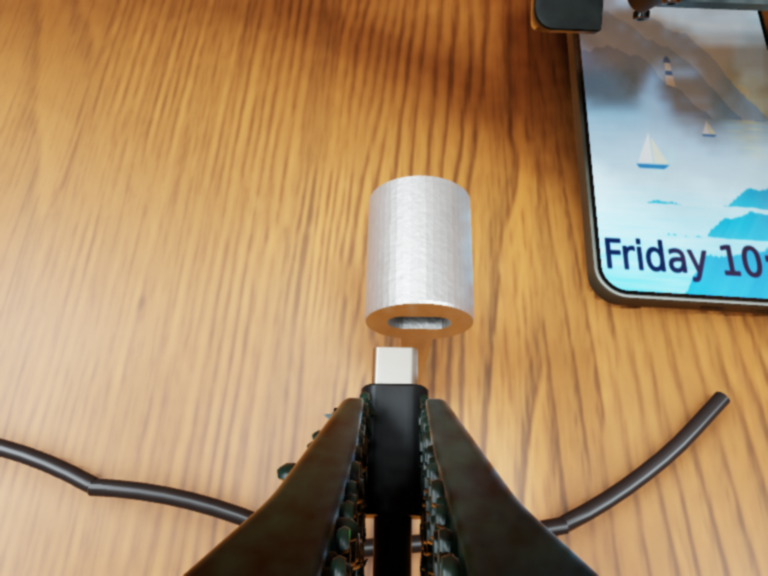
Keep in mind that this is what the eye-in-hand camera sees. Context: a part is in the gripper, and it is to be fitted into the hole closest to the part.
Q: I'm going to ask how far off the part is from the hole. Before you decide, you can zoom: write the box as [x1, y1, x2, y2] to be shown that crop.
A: [140, 146, 570, 576]
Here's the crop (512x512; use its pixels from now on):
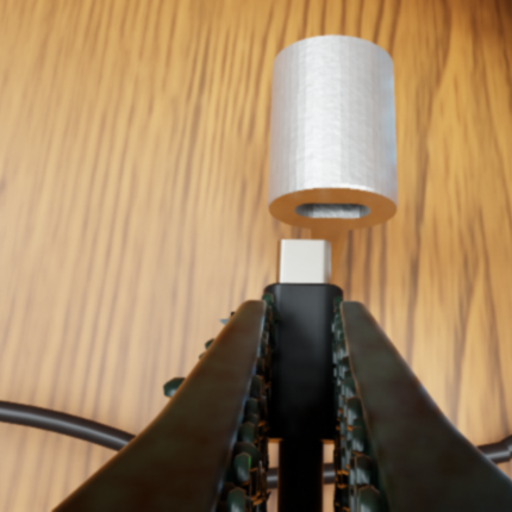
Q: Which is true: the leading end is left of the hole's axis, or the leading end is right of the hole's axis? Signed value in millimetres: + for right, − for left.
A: -5
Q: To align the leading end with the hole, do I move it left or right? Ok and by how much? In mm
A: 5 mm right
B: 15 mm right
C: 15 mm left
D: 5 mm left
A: A
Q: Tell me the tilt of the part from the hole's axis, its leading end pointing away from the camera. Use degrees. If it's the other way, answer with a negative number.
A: 4
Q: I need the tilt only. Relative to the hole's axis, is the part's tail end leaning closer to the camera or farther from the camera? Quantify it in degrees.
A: 4 degrees closer
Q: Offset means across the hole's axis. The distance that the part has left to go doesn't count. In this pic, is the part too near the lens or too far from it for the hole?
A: Too near
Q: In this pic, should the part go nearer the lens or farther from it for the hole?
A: Farther
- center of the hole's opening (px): (332, 210)
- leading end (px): (304, 242)
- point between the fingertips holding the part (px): (302, 335)
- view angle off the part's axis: 69 degrees
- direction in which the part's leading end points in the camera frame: [0.02, -0.89, 0.46]
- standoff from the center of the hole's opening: 8 mm
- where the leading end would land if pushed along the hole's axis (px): (304, 195)
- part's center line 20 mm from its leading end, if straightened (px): (301, 375)
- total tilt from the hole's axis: 4 degrees
